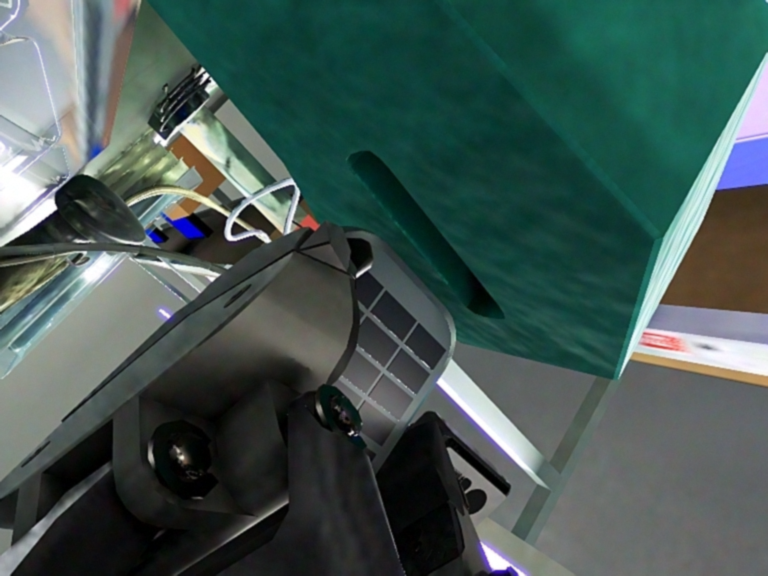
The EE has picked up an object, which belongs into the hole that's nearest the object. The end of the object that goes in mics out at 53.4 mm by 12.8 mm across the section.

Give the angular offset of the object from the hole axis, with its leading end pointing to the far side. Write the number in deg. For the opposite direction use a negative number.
-4
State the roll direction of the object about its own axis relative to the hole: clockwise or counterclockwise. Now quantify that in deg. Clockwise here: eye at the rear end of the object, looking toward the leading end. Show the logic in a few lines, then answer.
Across its leading end, its midline runs from (363, 224) to (447, 314)
Matched to the hole, that would run from (359, 223) to (451, 316)
So it's rolled about 5° clockwise
Final answer: clockwise, 5°
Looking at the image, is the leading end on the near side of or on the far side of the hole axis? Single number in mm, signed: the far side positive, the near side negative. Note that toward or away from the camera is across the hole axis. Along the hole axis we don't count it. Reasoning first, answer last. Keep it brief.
Leading end at (408, 273), hole at (430, 244)
Gap along the axis ≈ 1.6 mm
Pushed straight in, it lands at (412, 268)
Its miss has a component of 30.2 px to the far side
Scale that way ≈ 1.6 px/mm
Offset = 30.2 / 1.6 = 18.9 mm
Final answer: 18.9
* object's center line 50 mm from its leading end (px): (292, 432)
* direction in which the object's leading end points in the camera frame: [0.58, -0.78, 0.24]
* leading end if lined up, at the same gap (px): (426, 249)
